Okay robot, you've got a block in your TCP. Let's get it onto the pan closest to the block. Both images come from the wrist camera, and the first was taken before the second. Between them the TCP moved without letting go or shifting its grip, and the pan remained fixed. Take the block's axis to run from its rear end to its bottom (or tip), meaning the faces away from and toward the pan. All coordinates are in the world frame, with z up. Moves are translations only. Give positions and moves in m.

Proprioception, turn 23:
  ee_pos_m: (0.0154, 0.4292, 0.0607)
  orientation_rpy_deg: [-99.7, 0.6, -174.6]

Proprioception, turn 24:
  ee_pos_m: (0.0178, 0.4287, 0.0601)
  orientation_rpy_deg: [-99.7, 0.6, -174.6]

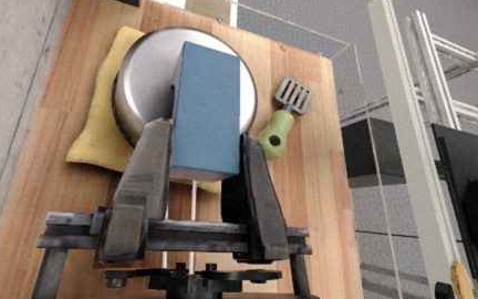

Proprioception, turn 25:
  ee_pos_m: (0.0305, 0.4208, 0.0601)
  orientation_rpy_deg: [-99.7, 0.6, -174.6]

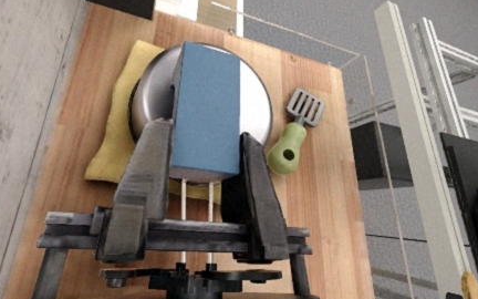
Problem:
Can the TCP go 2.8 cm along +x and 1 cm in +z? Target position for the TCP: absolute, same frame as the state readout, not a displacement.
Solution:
(0.0585, 0.4208, 0.0701)

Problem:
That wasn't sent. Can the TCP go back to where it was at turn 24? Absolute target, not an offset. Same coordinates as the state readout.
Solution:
(0.0178, 0.4287, 0.0601)
